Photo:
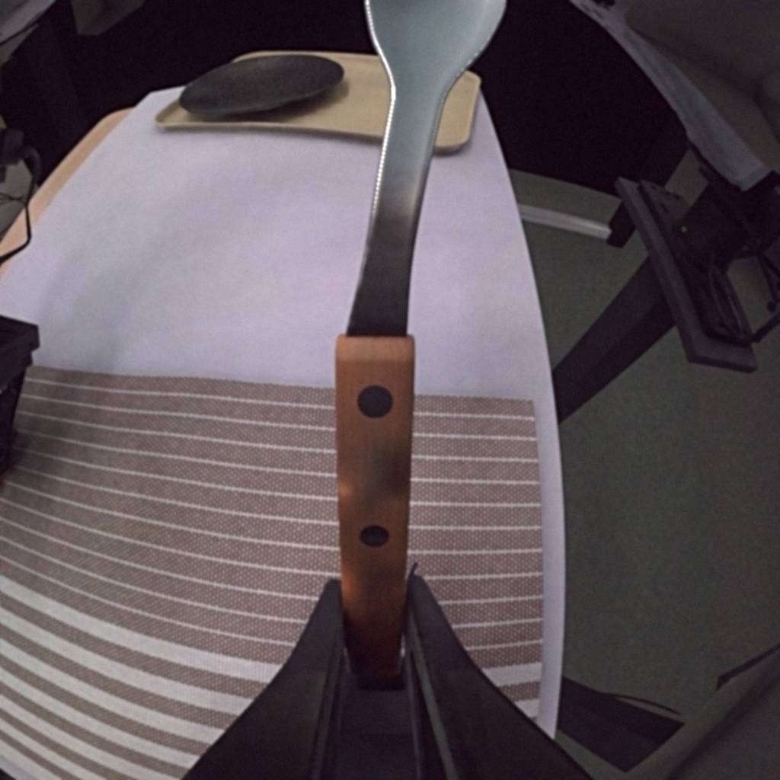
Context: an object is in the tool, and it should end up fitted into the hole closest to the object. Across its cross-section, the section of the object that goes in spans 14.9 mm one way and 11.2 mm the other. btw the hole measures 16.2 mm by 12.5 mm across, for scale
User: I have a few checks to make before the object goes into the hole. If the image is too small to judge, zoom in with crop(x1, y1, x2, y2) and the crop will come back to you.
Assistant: crop(260, 490, 520, 750)
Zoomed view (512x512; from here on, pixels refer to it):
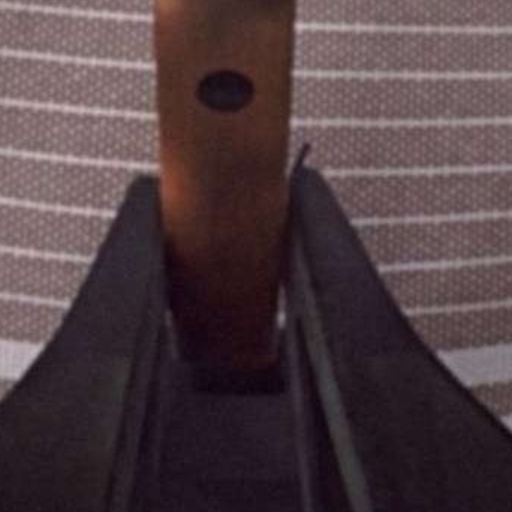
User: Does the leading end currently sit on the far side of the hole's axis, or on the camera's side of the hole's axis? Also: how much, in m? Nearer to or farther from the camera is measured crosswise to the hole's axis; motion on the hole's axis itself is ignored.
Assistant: 0.0072 m to the camera's side
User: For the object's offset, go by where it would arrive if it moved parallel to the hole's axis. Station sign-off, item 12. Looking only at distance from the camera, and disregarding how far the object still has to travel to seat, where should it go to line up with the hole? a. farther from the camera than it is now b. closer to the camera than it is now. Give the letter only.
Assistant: a
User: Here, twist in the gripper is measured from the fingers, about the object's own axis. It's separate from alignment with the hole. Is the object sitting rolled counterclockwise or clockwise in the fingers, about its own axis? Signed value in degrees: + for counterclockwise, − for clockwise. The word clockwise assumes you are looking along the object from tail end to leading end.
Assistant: -2
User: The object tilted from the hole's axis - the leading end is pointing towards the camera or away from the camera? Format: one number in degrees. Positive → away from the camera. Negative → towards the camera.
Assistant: 13
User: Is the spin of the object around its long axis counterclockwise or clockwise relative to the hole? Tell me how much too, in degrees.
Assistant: 0°
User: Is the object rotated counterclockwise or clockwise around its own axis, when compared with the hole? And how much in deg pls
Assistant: 0°
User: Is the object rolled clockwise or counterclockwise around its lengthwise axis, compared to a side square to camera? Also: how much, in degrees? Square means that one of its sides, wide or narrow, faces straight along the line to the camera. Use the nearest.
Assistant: 0°
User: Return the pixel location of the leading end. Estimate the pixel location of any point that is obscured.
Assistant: [224, 342]
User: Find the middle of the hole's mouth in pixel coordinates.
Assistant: [237, 368]
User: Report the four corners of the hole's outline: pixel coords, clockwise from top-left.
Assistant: [191, 341], [283, 343], [287, 395], [187, 393]
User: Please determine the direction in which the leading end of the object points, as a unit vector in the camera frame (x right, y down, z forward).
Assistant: [-0.04, 0.93, 0.36]
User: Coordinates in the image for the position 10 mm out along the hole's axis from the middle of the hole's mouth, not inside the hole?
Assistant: [238, 331]
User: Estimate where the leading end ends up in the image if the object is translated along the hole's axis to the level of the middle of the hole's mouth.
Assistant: [222, 399]
